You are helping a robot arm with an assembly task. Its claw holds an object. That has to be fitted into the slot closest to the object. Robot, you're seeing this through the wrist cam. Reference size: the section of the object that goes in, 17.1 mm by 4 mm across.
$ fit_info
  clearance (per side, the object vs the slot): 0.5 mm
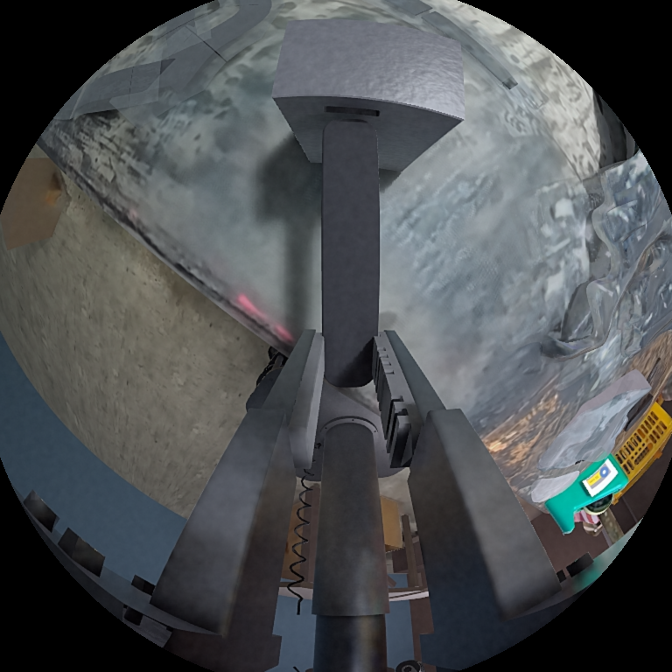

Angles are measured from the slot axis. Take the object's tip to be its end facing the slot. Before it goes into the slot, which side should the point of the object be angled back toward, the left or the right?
It should be angled back toward the right.

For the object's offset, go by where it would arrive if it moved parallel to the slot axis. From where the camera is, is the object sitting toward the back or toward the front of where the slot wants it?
back

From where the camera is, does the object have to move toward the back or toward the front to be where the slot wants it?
front

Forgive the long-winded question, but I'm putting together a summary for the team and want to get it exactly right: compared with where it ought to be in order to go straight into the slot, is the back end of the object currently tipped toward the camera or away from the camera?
Toward
